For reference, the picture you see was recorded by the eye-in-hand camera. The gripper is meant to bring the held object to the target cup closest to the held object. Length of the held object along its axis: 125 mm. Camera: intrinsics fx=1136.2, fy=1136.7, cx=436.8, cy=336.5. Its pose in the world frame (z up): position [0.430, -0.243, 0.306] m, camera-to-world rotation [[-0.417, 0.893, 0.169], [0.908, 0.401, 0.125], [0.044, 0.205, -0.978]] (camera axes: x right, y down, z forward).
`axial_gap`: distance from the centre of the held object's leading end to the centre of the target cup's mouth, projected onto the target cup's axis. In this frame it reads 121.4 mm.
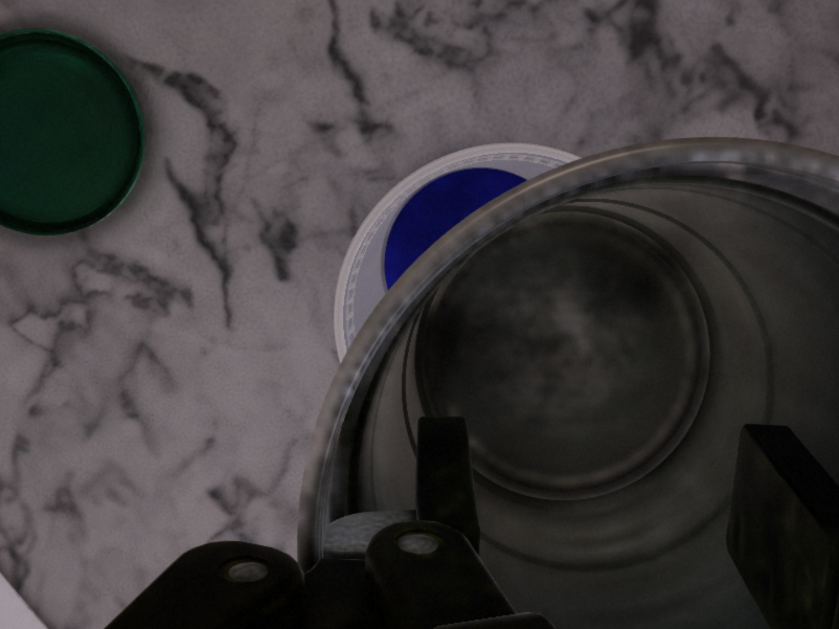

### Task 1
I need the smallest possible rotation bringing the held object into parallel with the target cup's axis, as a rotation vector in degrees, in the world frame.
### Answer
[-1, 1, 0]
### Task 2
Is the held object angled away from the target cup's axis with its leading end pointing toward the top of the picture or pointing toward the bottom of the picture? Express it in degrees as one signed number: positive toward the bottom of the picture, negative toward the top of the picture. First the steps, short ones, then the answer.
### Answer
Leading end at x=564, y=355
50 mm back along its center line: x=603, y=410
If it were straight, that would be at x=607, y=416
The difference has a component of 6.1 px toward the top of the picture
At about 5.34 px/mm, that's 6.1 / 5.34 = 1.1 mm
Its back end leans asin(1.1 / 50) = 1° that way, so its leading end points toward the bottom of the picture
Final answer: 1
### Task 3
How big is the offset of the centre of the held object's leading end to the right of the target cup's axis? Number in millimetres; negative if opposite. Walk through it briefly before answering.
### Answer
Leading end at x=564, y=355, target cup at x=509, y=321
Gap along the axis ≈ 121.4 mm
Pushed straight in, it lands at x=507, y=273
Its miss has a component of 2.2 px to the left
Scale that way ≈ 3.02 px/mm
Offset = 2.2 / 3.02 = 0.7 mm
Final answer: -0.7
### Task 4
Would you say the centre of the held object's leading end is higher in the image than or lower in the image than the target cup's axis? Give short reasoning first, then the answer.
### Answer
Leading end at x=564, y=355, target cup at x=509, y=321
Gap along the axis ≈ 121.4 mm
Pushed straight in, it lands at x=507, y=273
Its miss has a component of 47.7 px toward the top of the picture
Scale that way ≈ 2.99 px/mm
Offset = 47.7 / 2.99 = 16.0 mm
Final answer: higher
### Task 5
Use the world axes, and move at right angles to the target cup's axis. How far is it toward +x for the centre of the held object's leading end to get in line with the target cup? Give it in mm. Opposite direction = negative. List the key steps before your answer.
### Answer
Move to the right ≈ 0.7 mm, along [-0.42, 0.91, 0.00]
Move toward the bottom of the picture ≈ 15.9 mm, along [0.91, 0.42, 0.00]
x: 0.7 × -0.42 + 15.9 × 0.91 = 14.2 mm
Final answer: 14.2
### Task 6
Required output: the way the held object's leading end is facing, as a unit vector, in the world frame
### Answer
[0.01, 0.02, -1.00]
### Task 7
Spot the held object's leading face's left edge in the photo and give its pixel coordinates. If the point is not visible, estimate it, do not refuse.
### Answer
x=418, y=356
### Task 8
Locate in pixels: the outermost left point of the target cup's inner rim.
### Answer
x=341, y=322
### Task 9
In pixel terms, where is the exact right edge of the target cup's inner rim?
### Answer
x=675, y=319
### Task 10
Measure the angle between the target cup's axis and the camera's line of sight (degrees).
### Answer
13
